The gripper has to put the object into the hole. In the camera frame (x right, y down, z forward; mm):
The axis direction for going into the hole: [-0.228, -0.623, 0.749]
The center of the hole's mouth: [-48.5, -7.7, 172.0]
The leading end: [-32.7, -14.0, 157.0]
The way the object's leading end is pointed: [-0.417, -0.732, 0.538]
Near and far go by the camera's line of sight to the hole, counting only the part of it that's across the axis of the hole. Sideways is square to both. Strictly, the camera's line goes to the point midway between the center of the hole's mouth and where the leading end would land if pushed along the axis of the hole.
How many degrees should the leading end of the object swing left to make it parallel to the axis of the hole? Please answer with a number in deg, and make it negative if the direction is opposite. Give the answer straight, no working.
-13
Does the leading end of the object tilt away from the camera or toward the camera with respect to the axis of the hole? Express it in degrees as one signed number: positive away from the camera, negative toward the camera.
-12
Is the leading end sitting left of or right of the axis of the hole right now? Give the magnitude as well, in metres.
0.0123 m right
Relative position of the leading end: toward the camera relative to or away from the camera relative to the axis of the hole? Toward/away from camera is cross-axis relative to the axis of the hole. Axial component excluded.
Toward
